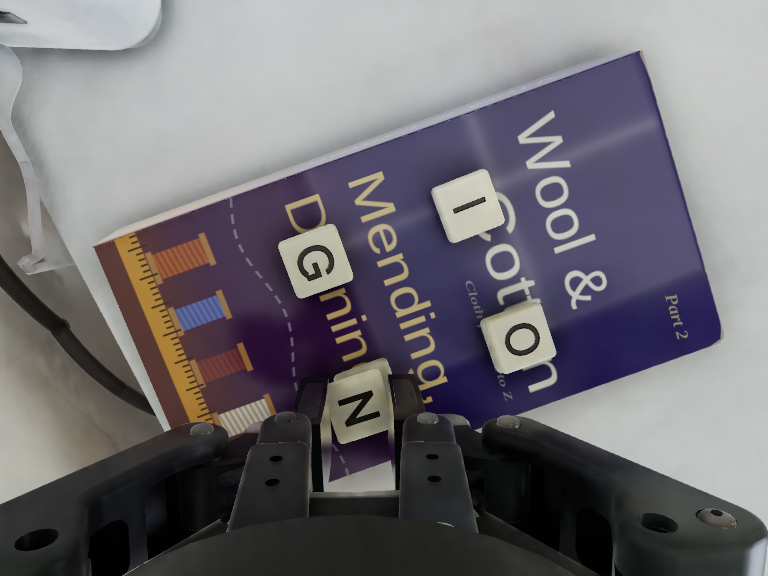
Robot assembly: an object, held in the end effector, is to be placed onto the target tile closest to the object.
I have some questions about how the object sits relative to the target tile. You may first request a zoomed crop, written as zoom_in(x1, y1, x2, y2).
zoom_in(300, 330, 450, 480)
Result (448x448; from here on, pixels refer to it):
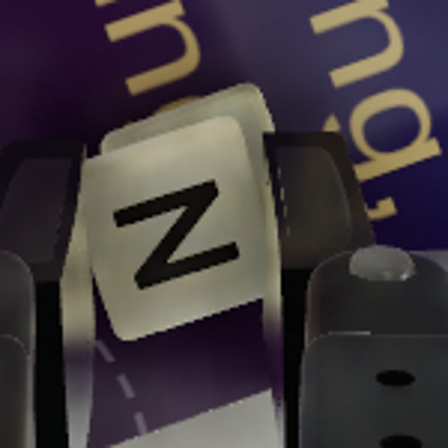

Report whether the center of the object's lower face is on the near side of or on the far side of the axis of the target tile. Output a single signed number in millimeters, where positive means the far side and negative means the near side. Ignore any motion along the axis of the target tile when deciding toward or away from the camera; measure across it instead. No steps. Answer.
-0.4

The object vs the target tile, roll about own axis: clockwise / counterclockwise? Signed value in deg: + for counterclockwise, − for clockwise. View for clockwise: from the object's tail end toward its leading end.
-2.3

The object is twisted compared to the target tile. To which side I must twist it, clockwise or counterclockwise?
Counterclockwise

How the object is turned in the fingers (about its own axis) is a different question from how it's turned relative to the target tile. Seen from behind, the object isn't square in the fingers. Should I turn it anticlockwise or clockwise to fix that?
clockwise

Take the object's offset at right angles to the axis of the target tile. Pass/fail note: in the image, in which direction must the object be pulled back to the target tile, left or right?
Right

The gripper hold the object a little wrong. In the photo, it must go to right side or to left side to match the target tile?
Right side
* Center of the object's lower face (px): [176, 221]
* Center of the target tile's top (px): [206, 195]
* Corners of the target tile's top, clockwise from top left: [94, 146], [257, 86], [317, 243], [155, 302]
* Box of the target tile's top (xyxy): [94, 86, 317, 302]
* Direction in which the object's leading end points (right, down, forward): [-0.04, -0.14, 0.99]
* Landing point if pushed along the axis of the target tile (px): [176, 192]
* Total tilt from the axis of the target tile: 0.8°
